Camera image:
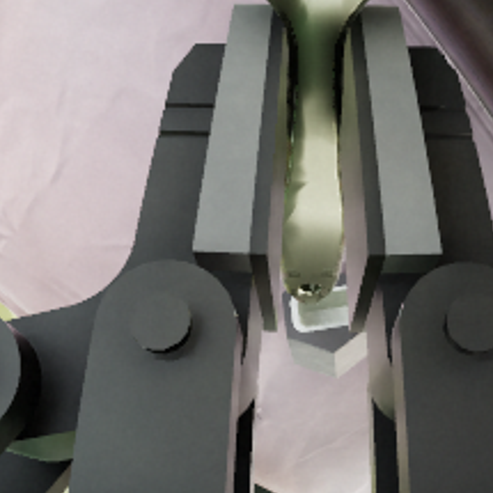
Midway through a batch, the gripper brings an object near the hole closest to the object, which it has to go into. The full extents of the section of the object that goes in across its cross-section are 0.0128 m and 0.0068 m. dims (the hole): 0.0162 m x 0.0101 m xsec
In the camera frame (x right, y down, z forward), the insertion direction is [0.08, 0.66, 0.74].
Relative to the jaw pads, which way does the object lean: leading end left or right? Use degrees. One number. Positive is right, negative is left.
0
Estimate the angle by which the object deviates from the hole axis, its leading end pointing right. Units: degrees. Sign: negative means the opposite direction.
-4
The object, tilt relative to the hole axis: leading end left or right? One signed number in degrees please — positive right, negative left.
-4
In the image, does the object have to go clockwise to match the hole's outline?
No.
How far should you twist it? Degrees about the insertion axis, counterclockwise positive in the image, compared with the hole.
+7
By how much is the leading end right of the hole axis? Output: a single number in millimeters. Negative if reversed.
-4.1
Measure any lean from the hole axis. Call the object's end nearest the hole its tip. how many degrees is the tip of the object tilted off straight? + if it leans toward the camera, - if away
-4°
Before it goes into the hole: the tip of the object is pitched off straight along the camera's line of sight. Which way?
Away from the lens
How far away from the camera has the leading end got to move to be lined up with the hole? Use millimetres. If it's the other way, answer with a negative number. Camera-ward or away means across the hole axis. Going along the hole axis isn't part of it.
2.8
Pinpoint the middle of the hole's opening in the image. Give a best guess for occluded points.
(326, 308)
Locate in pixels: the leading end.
(309, 293)
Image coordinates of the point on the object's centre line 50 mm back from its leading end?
(311, 182)
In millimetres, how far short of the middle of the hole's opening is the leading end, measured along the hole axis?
16.0 mm
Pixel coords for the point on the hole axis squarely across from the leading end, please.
(323, 282)
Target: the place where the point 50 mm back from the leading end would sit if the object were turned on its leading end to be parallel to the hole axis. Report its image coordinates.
(289, 169)
